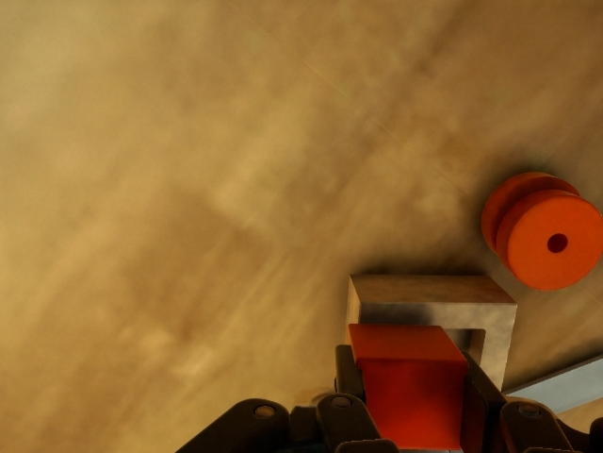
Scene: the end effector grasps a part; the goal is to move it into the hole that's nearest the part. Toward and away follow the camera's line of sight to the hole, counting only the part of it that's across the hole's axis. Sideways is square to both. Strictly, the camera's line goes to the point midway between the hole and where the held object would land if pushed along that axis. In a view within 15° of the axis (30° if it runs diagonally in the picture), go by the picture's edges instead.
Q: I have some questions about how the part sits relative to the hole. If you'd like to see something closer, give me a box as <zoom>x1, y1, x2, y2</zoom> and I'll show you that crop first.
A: <zoom>220, 133, 540, 453</zoom>
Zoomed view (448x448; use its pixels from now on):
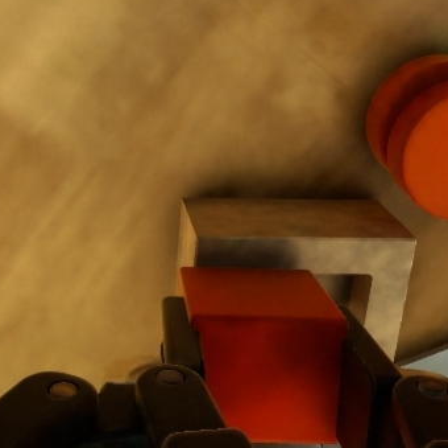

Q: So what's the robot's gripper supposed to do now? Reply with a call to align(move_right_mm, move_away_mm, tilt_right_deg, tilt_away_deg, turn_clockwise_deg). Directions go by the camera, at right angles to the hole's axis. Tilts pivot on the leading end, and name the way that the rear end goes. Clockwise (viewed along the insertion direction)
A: align(10.7, 12.4, 0, 12, 1)

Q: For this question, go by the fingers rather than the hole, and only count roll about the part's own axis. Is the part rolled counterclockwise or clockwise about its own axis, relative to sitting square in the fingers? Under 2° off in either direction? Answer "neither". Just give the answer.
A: neither
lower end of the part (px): (242,320)
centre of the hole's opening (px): (292,330)
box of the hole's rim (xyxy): [215, 273, 373, 385]
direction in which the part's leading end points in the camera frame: [0.03, -0.13, 0.99]
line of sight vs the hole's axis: 38°
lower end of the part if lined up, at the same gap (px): (297,340)
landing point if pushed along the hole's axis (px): (238,310)
